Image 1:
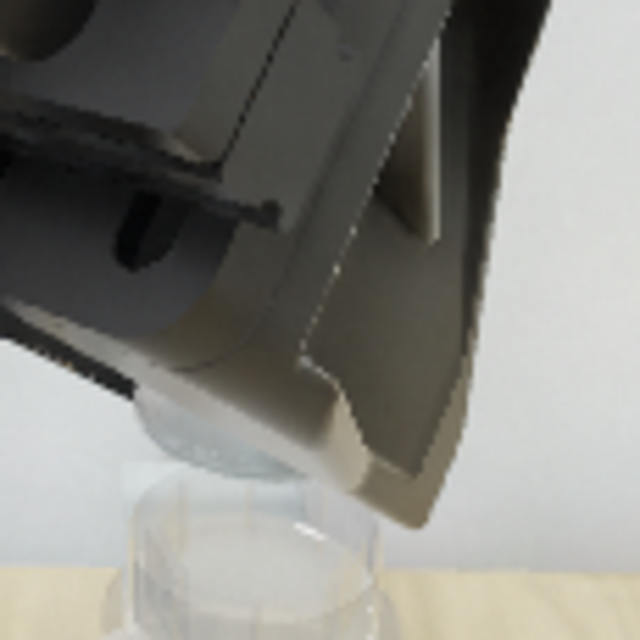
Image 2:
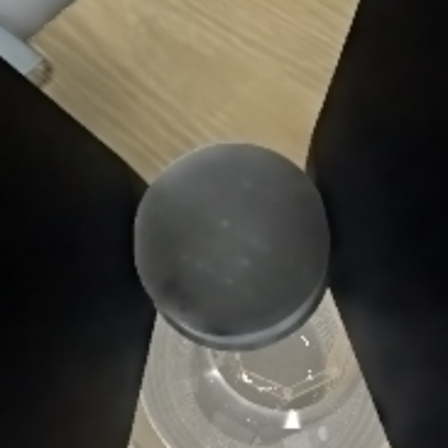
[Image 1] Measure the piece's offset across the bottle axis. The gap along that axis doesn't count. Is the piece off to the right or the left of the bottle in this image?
The right
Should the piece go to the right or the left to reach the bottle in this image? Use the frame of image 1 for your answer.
The left
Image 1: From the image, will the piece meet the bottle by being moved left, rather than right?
Yes
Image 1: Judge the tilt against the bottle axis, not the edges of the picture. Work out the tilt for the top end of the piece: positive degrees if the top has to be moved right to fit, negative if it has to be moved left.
+3°
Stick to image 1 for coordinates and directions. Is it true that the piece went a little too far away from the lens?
Yes
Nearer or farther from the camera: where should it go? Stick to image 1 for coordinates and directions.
nearer
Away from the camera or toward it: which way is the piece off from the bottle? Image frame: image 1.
away
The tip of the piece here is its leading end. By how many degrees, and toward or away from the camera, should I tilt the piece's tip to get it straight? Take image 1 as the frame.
3 degrees, away from the camera.
